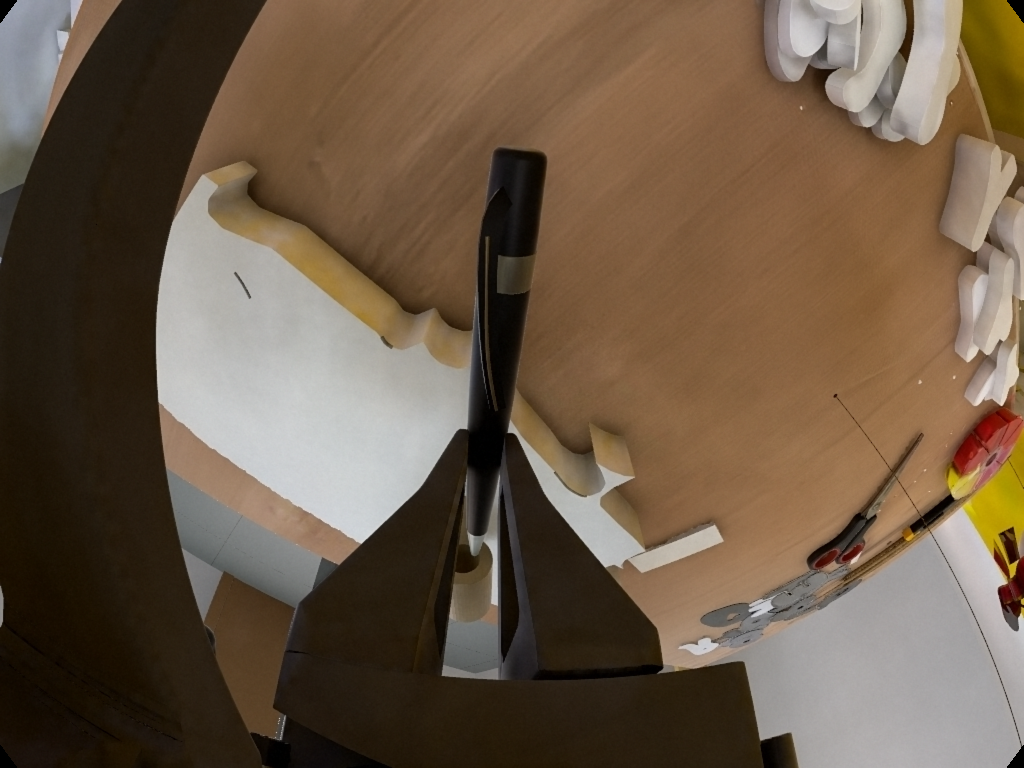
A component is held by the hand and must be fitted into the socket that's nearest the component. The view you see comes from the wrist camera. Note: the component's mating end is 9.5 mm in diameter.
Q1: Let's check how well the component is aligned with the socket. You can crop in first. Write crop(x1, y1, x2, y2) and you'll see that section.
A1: crop(430, 480, 530, 580)
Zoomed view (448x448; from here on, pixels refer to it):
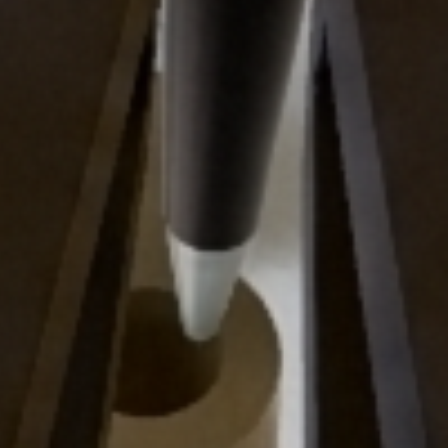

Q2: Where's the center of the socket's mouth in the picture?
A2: [146, 351]

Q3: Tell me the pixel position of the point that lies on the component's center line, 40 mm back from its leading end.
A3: [226, 68]

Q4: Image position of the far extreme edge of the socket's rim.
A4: [144, 287]

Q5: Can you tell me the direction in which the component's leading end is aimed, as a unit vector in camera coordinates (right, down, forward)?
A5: [-0.11, 0.79, 0.60]

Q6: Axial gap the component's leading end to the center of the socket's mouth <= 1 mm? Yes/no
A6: yes

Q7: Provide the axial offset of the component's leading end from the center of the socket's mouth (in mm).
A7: 0.4 mm

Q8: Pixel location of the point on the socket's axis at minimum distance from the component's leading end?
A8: [146, 349]

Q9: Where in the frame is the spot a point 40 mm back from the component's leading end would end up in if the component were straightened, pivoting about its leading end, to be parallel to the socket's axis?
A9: [194, 58]

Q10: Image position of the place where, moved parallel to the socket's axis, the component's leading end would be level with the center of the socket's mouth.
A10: [199, 333]

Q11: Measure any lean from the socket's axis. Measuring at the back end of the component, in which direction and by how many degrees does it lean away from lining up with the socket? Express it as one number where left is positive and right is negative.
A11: -3°

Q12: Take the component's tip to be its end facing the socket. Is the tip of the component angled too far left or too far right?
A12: Too far left

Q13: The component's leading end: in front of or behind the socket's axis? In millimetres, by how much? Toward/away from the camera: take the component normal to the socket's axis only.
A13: behind, 1.7 mm
